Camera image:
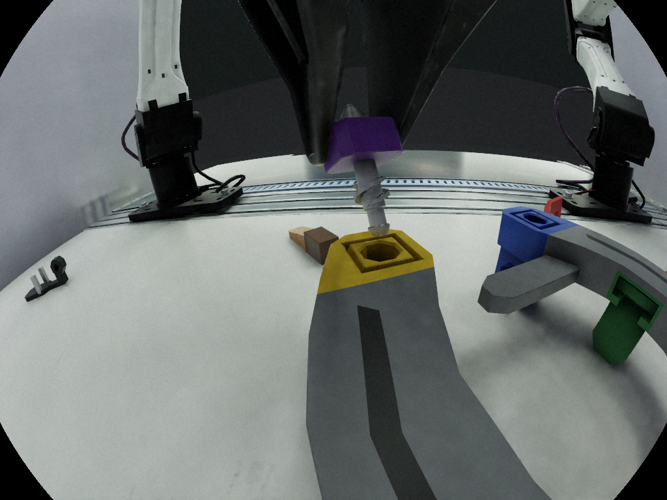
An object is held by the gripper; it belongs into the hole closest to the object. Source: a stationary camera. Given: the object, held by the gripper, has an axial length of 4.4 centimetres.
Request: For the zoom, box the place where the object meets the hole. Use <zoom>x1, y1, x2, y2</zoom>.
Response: <zoom>300, 130, 460, 290</zoom>
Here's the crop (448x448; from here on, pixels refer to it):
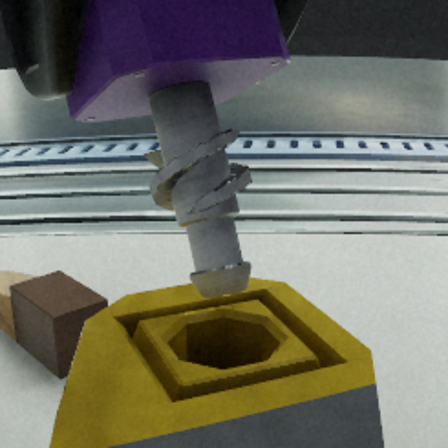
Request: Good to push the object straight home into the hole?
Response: Not yet. Swing the object's back end 11.5 degrees right and 21.6 degrees closer to the camera, pivoting on its lower end. Then push it straight in.
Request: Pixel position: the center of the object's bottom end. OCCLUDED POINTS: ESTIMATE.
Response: (225, 294)
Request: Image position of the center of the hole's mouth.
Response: (224, 336)
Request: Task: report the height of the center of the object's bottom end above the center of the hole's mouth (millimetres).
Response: 5.1 mm
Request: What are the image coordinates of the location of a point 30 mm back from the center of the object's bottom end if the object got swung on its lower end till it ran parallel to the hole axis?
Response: (216, 14)
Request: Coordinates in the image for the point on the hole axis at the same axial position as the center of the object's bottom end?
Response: (223, 295)
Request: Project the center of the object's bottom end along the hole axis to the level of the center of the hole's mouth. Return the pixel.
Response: (225, 335)
